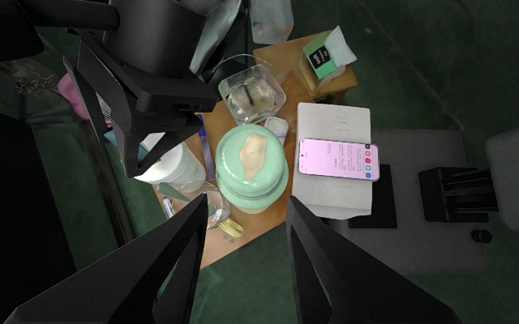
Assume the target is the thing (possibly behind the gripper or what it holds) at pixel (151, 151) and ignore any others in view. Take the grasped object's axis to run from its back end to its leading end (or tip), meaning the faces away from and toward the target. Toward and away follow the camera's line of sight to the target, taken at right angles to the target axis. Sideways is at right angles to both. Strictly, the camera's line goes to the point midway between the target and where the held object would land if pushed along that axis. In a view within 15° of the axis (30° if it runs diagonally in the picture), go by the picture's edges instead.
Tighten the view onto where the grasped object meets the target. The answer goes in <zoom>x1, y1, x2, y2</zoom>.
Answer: <zoom>80, 60, 220, 200</zoom>
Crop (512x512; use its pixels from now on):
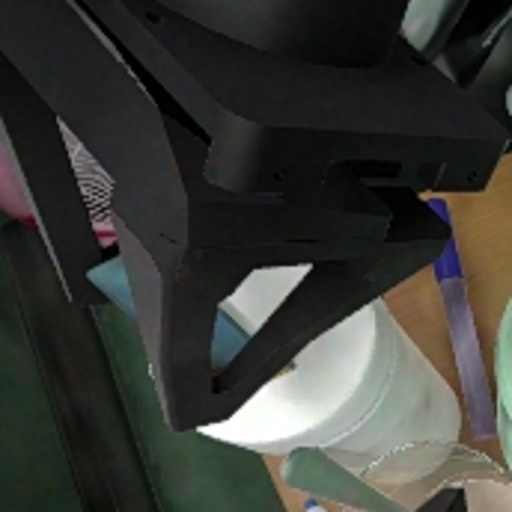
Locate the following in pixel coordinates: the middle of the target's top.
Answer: (260, 333)
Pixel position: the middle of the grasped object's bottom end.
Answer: (220, 334)
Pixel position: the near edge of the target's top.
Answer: (353, 389)
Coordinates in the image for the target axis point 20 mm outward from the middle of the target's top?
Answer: (232, 315)
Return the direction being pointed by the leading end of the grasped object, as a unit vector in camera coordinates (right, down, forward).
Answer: [-0.04, 0.19, 0.98]
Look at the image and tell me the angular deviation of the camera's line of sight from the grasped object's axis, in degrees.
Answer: 28 deg
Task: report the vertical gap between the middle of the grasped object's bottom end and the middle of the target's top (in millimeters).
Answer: 32 mm
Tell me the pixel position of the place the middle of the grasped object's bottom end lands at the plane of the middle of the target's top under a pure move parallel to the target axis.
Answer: (266, 361)
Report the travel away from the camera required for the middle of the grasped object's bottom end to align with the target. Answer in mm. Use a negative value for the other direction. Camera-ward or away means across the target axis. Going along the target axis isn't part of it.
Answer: 7
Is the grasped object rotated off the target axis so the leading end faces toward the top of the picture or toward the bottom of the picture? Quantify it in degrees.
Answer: up, 2 deg
